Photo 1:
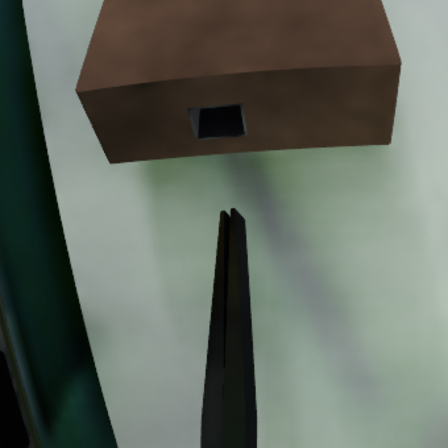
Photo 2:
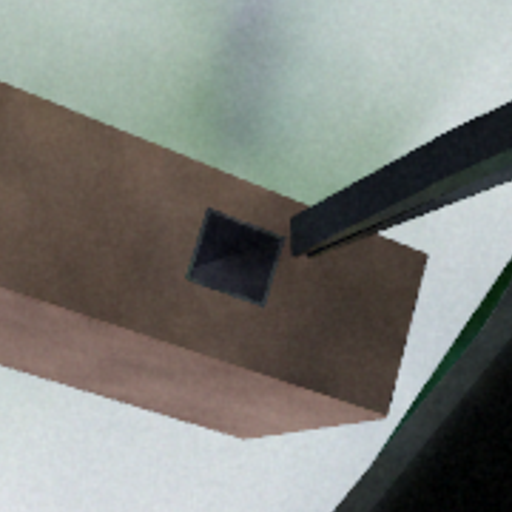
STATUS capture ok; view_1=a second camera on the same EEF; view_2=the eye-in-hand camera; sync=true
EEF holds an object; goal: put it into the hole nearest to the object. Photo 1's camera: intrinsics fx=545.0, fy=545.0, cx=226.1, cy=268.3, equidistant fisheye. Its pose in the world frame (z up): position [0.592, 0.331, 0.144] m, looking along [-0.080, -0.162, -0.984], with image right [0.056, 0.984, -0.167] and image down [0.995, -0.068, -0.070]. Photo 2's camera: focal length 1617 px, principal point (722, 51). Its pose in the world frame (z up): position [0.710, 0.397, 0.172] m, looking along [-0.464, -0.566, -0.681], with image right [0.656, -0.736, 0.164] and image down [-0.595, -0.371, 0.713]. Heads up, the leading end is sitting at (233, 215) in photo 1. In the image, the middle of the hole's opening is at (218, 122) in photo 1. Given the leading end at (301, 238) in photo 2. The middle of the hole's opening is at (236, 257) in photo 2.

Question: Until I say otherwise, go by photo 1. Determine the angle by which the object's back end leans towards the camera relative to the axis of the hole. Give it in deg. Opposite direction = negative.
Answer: -5
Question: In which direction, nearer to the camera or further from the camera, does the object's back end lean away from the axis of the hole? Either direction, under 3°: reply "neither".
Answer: Further
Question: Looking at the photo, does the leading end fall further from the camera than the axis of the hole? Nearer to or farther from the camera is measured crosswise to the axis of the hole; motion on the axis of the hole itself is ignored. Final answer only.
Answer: No
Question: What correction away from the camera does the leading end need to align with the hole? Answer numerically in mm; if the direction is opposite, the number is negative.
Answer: +4
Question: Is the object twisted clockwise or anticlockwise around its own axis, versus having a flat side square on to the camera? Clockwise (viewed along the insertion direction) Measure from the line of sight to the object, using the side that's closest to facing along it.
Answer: Anticlockwise
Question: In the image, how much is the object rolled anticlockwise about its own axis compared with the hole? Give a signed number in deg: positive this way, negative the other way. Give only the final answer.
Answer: +17
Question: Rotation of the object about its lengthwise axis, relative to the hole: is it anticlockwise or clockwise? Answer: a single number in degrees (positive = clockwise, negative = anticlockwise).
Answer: -17
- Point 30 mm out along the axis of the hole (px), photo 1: (213, 238)
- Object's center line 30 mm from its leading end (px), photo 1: (230, 379)
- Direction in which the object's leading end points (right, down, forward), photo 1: [0.02, -0.91, 0.41]
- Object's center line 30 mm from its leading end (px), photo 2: (444, 172)
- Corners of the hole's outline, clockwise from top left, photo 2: (210, 212), (280, 239), (261, 302), (189, 276)
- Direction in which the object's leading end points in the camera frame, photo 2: [-0.68, 0.31, 0.66]
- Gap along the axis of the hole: 27 mm
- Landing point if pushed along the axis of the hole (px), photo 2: (201, 270)
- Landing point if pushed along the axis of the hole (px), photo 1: (234, 110)
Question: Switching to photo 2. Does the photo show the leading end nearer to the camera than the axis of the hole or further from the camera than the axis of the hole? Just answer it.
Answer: Nearer
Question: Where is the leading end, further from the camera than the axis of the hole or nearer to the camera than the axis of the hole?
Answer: Nearer
